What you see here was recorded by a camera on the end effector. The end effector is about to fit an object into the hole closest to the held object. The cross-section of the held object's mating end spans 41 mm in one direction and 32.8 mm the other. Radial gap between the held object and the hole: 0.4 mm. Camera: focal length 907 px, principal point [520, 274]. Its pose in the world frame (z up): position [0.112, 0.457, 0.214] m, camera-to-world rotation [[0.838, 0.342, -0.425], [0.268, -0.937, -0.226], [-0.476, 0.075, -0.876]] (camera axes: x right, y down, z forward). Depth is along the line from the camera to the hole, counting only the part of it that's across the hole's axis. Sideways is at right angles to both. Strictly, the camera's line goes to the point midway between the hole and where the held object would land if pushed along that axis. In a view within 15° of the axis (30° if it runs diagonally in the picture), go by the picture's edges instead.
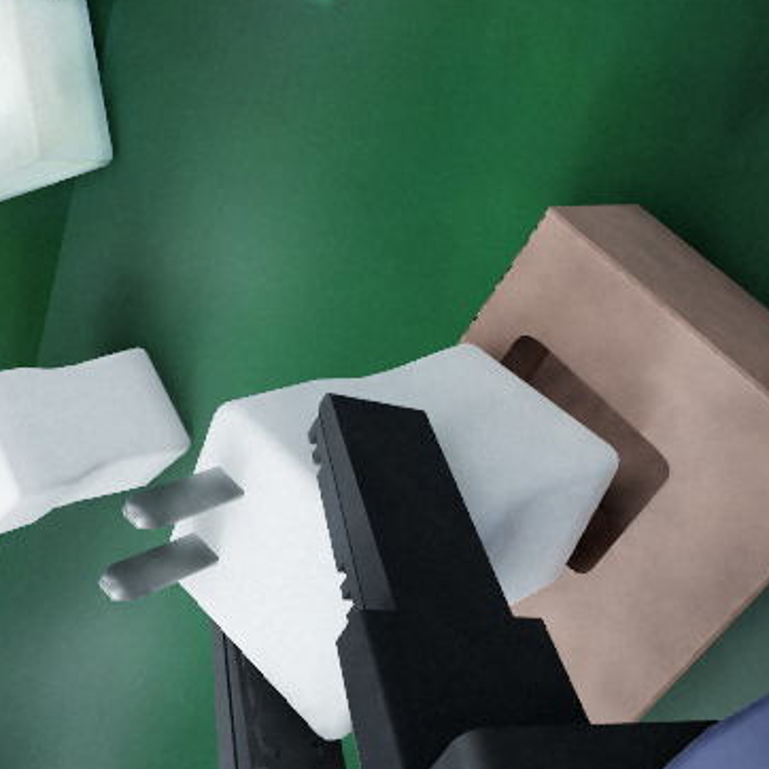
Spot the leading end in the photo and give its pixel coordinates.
[511, 457]
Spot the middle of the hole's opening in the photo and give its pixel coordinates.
[553, 453]
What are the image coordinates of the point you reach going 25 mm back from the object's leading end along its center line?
[435, 493]
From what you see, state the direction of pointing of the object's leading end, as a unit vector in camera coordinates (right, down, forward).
[0.53, -0.08, 0.85]
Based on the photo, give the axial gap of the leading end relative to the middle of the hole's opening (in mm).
9.4
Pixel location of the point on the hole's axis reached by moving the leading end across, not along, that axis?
[531, 465]
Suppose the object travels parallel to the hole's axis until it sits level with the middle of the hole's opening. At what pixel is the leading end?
[533, 446]
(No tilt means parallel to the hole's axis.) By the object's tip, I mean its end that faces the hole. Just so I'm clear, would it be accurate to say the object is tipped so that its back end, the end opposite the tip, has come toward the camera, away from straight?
No
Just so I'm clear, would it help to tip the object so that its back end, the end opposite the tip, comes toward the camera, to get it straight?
Yes
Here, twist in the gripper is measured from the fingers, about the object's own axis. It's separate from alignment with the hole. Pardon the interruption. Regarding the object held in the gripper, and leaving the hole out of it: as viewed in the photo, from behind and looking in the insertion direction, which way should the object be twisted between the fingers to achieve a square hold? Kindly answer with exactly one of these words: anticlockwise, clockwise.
clockwise
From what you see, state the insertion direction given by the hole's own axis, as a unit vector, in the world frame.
[0.00, 0.00, -1.00]
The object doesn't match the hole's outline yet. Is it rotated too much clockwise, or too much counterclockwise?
It's rotated too much counterclockwise.
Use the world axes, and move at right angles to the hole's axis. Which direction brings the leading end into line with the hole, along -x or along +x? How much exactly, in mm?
4.7 mm +x
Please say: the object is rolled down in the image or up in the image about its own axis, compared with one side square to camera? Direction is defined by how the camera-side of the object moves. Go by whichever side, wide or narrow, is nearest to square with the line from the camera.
Up
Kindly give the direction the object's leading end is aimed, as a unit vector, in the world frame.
[0.05, 0.03, -1.00]
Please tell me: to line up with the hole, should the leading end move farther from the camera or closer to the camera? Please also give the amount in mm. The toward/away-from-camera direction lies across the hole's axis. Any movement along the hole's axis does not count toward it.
3.4 mm closer
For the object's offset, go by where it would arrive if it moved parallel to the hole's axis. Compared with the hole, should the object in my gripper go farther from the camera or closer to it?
It should go closer to the camera.
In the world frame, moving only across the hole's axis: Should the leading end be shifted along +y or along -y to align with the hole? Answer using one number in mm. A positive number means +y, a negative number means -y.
0.5
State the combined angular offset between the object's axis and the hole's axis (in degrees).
3
